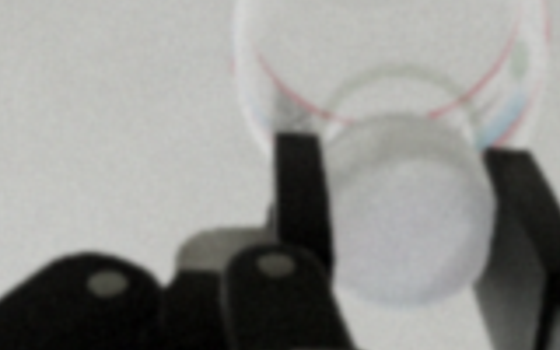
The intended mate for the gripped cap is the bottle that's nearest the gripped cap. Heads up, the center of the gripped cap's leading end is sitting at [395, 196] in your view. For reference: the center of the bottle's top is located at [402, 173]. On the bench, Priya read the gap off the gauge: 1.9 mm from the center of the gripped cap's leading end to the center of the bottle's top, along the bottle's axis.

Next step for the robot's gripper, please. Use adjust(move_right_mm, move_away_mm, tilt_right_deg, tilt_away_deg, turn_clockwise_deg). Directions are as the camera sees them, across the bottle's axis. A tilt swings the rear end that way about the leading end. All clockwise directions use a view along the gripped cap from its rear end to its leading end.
adjust(1.6, -2.9, -3, 0, 0)
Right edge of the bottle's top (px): [477, 165]
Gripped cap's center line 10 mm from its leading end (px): [402, 227]
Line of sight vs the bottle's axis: 26°
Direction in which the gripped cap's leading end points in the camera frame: [0.03, -0.34, 0.94]
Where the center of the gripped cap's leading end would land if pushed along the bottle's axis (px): [394, 191]
